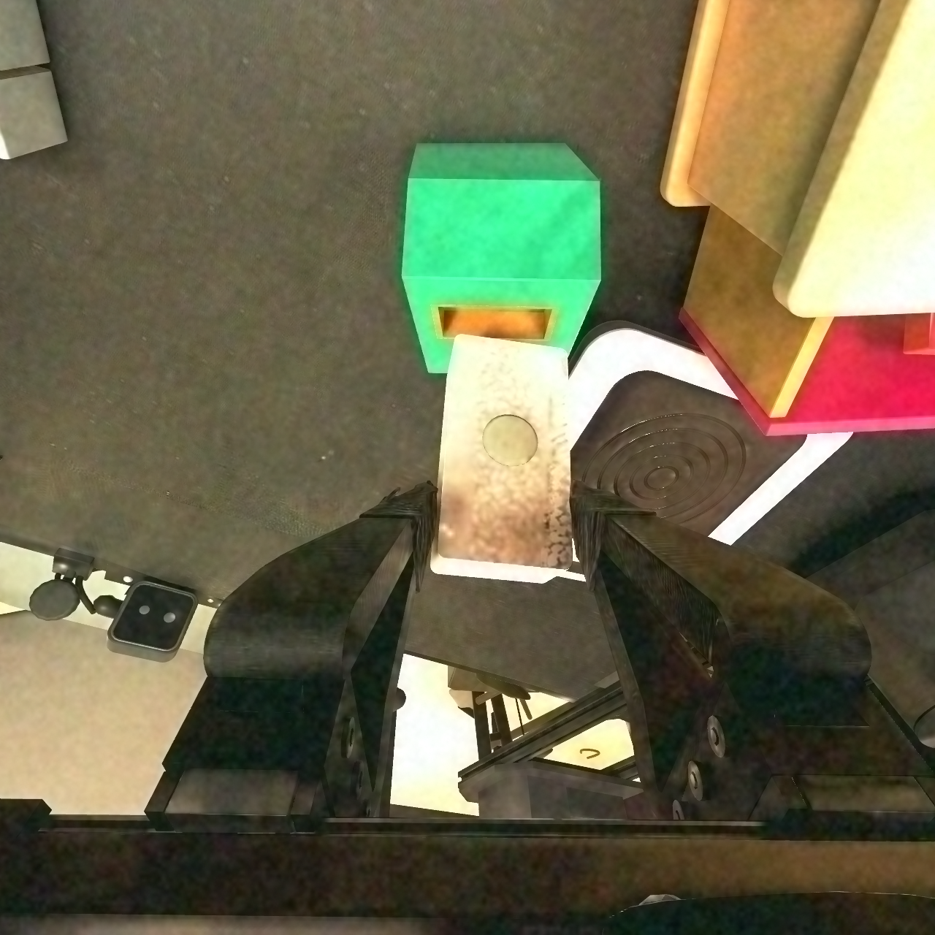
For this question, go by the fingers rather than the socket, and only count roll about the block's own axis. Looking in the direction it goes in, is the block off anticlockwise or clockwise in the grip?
clockwise
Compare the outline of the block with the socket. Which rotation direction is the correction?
Counterclockwise
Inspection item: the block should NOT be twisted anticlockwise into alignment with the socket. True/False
False
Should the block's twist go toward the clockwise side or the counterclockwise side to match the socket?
counterclockwise
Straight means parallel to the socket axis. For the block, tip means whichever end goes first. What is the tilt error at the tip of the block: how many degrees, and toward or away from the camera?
12.5° away from the camera
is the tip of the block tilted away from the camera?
yes
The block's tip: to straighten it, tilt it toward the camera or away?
Toward, by 12.5°.
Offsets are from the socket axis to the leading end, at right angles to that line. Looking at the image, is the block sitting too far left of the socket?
No
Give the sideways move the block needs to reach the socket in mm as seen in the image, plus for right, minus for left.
-4 mm
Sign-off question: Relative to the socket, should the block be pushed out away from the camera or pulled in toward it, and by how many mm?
Out away from the camera, 3 mm
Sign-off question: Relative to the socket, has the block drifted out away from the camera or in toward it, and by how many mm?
In toward the camera, 3 mm
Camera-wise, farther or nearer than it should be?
Nearer
